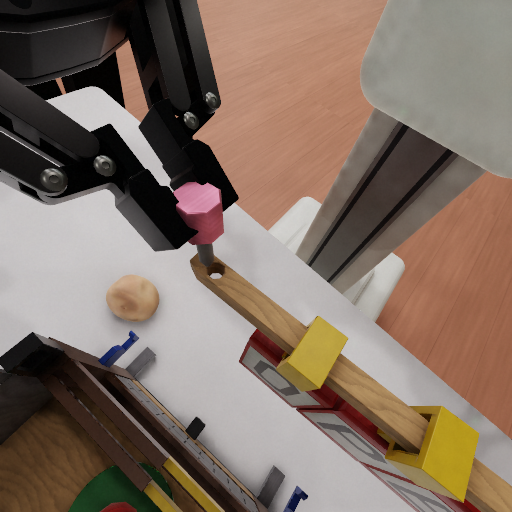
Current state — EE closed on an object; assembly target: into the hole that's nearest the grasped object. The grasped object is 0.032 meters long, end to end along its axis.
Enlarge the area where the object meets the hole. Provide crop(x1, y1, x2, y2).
crop(160, 190, 270, 300)
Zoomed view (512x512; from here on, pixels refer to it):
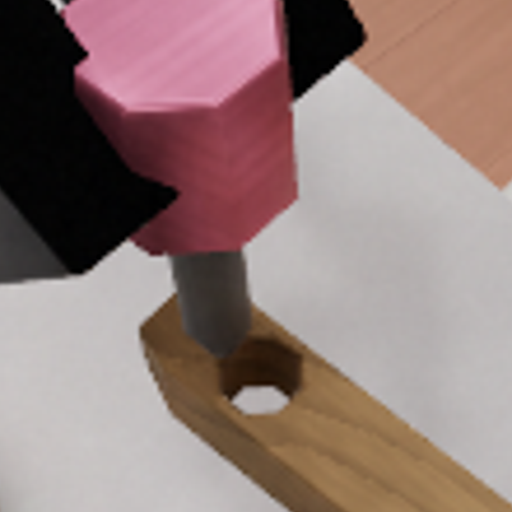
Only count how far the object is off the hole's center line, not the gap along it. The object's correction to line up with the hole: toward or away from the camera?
Toward
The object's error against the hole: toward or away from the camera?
Away
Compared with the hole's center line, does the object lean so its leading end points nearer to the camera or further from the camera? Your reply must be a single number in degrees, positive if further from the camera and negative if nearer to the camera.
-7
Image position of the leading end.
(223, 347)
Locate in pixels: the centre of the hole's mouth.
(260, 375)
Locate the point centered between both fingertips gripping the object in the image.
(188, 182)
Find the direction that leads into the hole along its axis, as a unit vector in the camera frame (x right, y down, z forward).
[-0.14, 0.48, 0.86]
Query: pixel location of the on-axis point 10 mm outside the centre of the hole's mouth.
(262, 314)
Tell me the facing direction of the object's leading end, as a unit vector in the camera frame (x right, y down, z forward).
[-0.05, 0.59, 0.81]
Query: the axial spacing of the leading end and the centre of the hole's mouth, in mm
2 mm
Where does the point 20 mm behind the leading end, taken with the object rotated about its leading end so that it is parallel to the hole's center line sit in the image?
(218, 203)
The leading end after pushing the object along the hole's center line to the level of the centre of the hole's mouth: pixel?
(223, 360)
